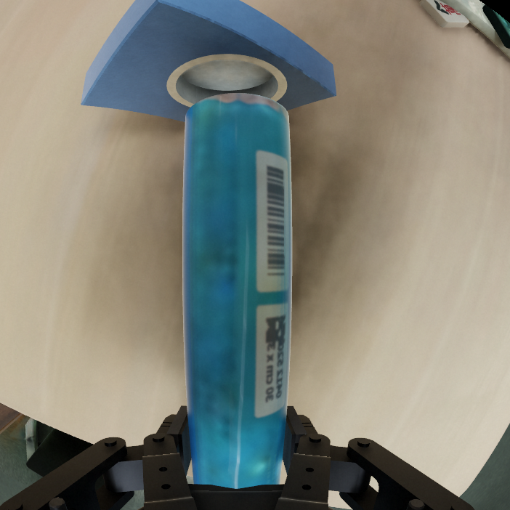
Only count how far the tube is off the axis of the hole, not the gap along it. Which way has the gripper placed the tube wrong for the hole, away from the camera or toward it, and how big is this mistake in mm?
Toward the camera, 5.8 mm.
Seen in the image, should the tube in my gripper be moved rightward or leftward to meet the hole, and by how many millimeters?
Leftward, 4.5 mm
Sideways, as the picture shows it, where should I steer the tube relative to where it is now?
Further left
